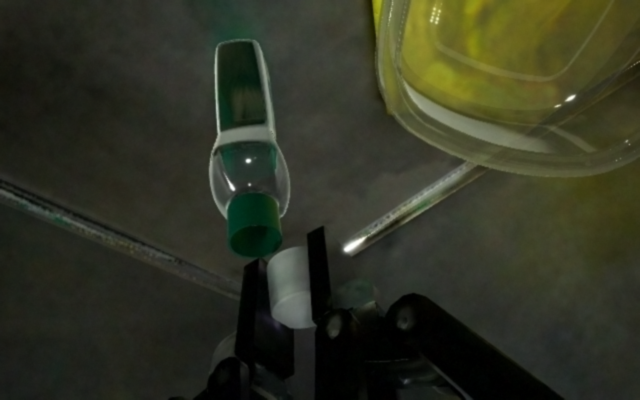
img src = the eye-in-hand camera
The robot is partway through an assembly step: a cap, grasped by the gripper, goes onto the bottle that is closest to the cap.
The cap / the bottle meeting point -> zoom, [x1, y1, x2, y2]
[170, 150, 420, 400]
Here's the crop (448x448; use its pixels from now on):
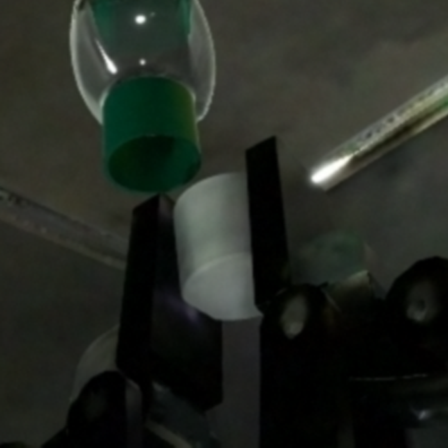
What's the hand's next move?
Shift the cap 15 mm to the left and 3 mm nearer to the camera. Then slide it straight on.
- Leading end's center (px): [230, 208]
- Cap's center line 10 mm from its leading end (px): [236, 250]
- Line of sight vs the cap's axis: 53.5°
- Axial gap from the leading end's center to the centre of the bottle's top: 12 mm
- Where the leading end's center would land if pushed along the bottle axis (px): [222, 163]
